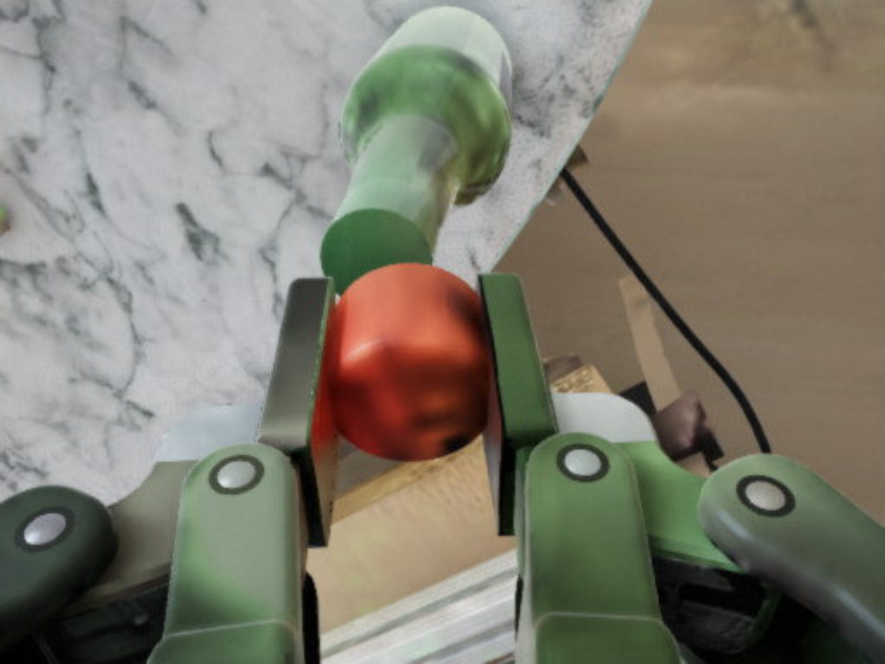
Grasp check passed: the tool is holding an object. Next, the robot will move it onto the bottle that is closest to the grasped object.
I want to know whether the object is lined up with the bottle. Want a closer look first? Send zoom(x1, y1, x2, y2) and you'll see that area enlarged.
zoom(260, 120, 620, 480)
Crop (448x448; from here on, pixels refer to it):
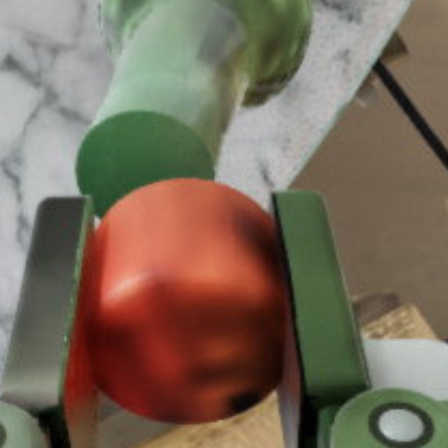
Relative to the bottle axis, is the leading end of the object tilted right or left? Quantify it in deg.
10 degrees left
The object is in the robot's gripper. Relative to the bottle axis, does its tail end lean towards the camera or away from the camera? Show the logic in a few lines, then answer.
Leading end at (187, 258)
10 mm back along its center line: (188, 309)
If it were straight, that would be at (177, 297)
The difference has a component of 8.3 px away from the camera
At about 7.05 px/mm, that's 8.3 / 7.05 = 1.2 mm
Its tail end leans asin(1.2 / 10) = 7° that way, so its leading end points towards the camera
=> away
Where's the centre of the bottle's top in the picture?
(144, 176)
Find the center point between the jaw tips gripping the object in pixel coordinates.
(185, 253)
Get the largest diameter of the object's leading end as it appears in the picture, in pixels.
191
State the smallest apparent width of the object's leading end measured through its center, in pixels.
151
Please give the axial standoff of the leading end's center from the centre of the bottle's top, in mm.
23.4
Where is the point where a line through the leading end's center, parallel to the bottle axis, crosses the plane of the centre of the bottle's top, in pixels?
(205, 183)
